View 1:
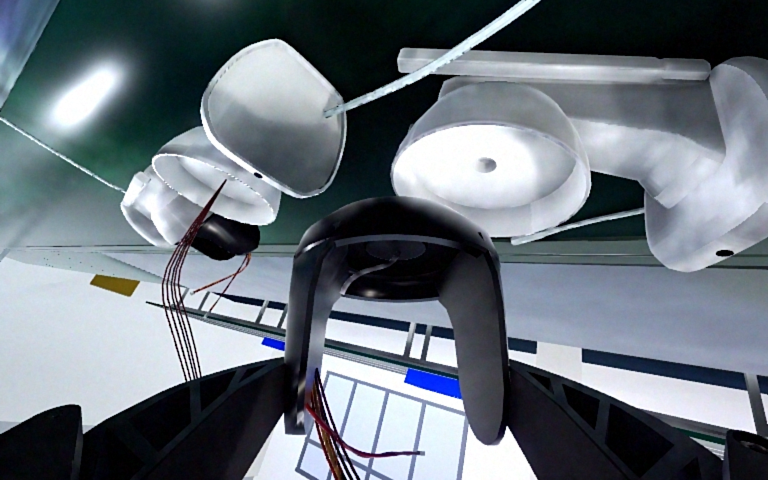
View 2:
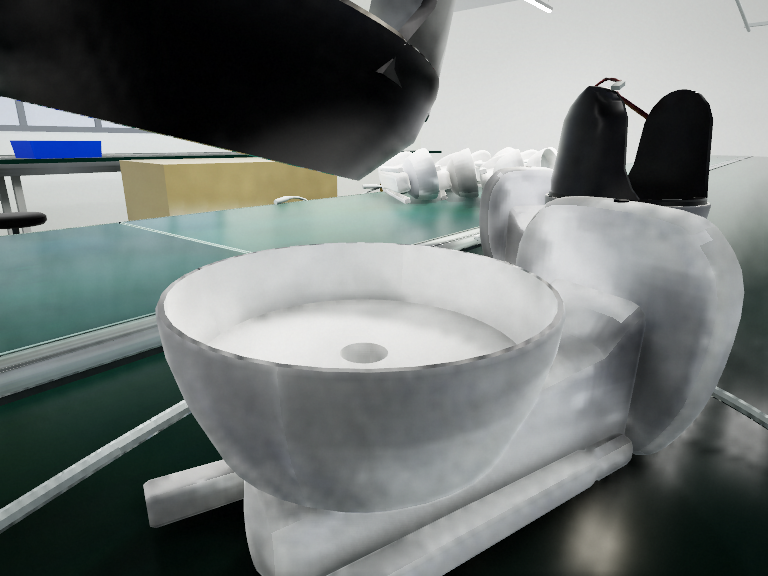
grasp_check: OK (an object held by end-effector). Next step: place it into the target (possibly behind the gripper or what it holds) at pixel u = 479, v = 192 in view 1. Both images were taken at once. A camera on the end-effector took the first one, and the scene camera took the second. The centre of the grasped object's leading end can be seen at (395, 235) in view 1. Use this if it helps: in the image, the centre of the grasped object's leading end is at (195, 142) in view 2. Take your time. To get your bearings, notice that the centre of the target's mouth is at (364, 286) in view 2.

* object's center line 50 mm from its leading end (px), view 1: (394, 350)
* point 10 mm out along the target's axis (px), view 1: (477, 209)
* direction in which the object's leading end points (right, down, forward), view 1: [0.02, -0.90, 0.43]
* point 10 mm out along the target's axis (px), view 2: (364, 245)
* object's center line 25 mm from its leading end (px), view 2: (215, 2)
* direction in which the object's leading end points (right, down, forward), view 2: [-0.22, 0.95, 0.20]
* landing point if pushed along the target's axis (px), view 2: (212, 303)
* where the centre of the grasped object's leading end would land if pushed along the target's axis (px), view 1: (411, 179)
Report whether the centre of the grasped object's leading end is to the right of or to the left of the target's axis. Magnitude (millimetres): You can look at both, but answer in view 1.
left, 34 mm
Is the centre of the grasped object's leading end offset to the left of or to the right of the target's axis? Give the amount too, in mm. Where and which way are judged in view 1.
left, 34 mm
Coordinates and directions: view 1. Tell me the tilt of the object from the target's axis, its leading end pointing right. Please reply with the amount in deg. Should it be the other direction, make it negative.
-14
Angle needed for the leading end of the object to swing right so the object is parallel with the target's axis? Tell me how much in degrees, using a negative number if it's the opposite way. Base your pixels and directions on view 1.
14
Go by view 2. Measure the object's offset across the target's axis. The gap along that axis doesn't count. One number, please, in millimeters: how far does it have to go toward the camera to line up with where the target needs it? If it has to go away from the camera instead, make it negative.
-7 mm
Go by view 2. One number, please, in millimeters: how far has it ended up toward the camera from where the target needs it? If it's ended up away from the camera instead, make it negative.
+7 mm
